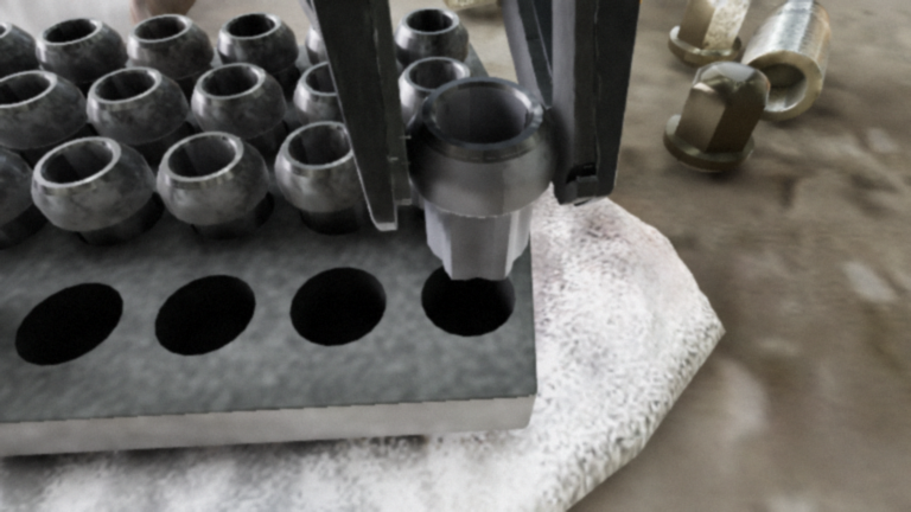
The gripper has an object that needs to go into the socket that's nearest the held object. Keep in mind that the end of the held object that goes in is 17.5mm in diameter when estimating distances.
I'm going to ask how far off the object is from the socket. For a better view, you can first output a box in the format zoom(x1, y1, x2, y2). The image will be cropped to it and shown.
zoom(260, 50, 650, 440)
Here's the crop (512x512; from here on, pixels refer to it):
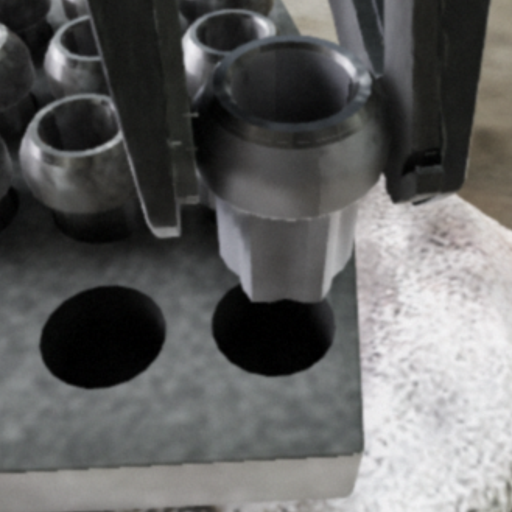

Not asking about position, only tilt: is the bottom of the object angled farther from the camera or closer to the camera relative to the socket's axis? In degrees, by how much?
2° farther

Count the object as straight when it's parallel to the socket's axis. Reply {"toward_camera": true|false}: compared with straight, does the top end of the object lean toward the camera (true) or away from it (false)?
{"toward_camera": true}

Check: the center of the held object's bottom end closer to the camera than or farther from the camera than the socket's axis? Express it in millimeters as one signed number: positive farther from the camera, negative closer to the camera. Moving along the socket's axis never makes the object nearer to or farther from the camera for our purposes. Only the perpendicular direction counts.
+0.9

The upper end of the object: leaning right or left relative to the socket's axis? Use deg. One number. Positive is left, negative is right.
0
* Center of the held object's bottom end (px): [285, 257]
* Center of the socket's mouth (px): [273, 323]
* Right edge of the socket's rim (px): [336, 324]
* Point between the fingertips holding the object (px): [299, 200]
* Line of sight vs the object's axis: 39°
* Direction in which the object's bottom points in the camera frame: [0.01, 0.62, 0.79]

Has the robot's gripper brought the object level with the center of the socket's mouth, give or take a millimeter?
No
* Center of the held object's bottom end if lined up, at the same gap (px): [274, 262]
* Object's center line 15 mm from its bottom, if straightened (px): [287, 173]
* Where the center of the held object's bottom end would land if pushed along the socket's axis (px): [283, 319]
